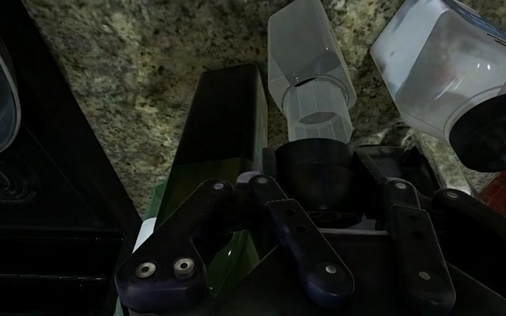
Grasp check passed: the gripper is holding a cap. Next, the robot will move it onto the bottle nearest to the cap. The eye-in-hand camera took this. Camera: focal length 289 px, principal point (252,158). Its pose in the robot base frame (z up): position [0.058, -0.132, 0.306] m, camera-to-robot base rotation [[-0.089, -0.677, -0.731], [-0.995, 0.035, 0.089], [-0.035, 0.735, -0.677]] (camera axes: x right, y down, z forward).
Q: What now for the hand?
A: Swing the cap's tail end 3.7° to the right and 16.4° toward the viewer, pivoting on its leading end. Shift the cap 7.7 mm to the right and 4.2 mm away from the viewer. Then slide it straight on.

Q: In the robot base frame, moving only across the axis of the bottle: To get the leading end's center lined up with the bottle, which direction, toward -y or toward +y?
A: -y

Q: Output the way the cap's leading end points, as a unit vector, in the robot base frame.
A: [0.29, -0.01, -0.96]

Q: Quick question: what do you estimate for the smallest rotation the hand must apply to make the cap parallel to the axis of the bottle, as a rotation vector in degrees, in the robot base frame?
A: [1, 17, 0]

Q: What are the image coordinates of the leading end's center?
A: (311,157)

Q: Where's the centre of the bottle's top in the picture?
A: (320,134)

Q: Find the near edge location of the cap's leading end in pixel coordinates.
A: (306,138)

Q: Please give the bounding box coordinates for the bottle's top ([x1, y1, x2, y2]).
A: [288, 109, 352, 155]

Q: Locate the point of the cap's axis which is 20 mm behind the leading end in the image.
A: (313,188)

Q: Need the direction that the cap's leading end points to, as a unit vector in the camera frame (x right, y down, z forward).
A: [0.02, -0.90, 0.44]

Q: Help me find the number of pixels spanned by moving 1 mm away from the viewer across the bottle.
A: 1.1

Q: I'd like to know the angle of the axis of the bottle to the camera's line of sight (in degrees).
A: 43.7

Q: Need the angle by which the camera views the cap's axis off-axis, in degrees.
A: 64.2

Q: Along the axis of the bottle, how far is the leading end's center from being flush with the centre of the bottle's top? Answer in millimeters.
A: 22.2 mm

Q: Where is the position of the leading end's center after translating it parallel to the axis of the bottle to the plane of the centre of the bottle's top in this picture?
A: (307,132)

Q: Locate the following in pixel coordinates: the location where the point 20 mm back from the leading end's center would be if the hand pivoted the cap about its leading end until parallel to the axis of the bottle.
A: (314,183)
